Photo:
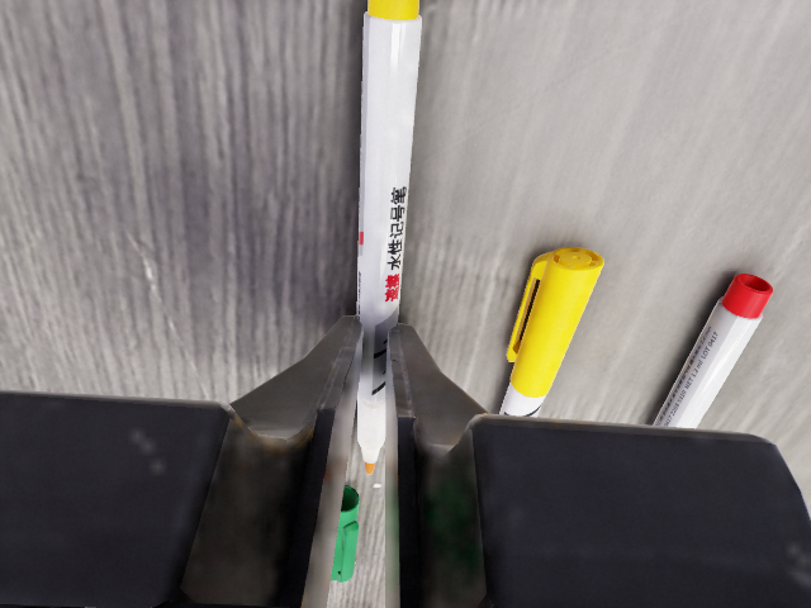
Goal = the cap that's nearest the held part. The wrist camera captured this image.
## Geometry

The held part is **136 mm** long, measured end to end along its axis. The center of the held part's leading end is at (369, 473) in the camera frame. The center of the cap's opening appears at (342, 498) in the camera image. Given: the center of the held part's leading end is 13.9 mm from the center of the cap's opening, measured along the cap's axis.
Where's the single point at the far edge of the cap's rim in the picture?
(344, 486)

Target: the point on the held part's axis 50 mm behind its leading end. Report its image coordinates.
(375, 350)

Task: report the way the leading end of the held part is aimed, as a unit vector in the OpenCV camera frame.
[-0.07, 0.80, 0.60]

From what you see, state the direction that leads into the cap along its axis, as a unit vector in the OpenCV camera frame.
[-0.13, 0.80, 0.58]

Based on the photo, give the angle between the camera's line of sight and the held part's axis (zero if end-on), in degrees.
37°

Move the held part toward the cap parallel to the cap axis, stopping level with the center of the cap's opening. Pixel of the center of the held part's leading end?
(365, 500)

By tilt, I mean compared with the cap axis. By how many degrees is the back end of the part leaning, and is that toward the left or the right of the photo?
4°, toward the left.

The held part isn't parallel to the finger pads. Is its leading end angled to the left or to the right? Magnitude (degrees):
0°

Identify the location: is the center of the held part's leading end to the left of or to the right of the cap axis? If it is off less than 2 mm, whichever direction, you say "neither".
right

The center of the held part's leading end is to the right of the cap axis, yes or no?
yes

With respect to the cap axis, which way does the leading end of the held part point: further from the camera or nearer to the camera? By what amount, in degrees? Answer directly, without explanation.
further, 1°

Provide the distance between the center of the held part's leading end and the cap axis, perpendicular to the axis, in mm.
7.3 mm
